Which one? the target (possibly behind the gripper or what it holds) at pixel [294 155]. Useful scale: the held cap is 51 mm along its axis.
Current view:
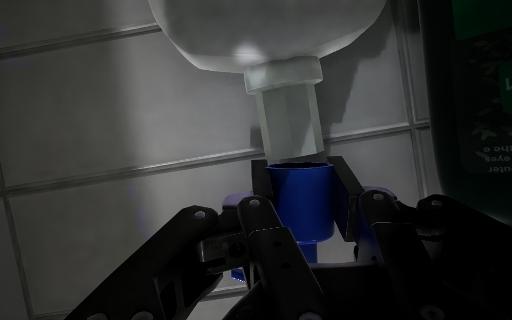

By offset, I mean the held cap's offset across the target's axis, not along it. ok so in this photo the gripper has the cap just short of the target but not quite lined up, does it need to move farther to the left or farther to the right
farther to the left
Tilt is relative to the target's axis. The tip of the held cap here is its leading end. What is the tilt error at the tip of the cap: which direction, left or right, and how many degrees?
Right, 7°
